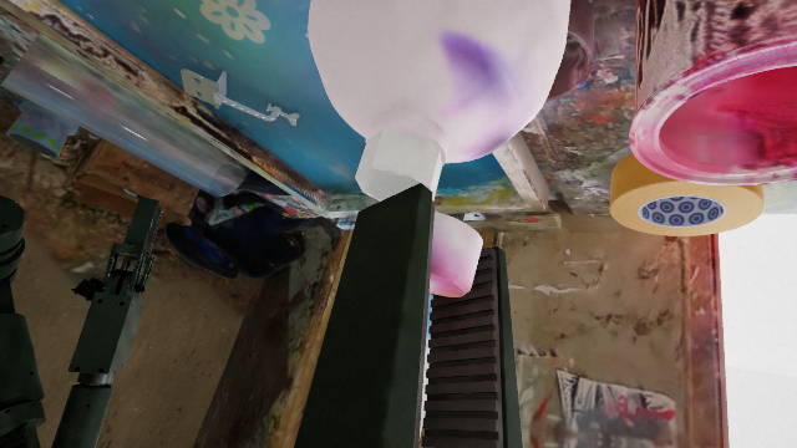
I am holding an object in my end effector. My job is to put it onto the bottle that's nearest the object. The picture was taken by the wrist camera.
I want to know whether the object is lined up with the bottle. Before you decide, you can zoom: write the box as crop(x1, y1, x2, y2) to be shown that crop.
crop(290, 90, 560, 360)
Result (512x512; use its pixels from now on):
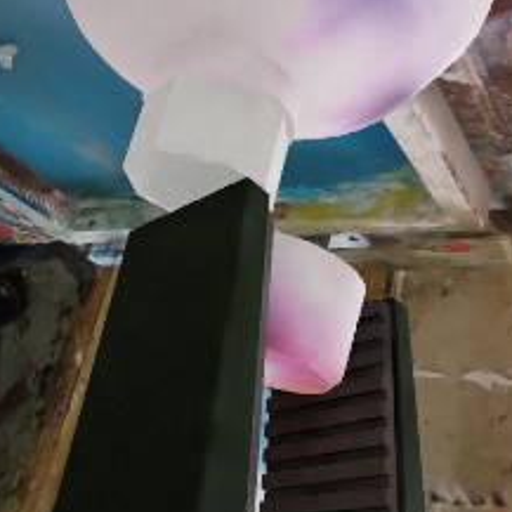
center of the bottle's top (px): (197, 191)
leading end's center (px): (281, 269)
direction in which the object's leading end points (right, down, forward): [0.32, -0.88, 0.34]
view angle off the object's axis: 69°

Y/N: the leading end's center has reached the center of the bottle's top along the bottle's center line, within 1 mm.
no
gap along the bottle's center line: 4.2 mm
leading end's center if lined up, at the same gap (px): (190, 217)
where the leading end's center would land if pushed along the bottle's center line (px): (287, 244)

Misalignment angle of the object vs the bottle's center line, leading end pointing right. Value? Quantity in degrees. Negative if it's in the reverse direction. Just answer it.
5

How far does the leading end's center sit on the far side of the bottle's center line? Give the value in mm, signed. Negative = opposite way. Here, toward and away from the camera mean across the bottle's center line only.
11.0

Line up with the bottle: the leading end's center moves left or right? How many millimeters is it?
left, 15.1 mm

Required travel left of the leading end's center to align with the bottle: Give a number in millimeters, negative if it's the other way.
15.1

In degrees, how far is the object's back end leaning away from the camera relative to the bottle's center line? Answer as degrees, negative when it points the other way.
0
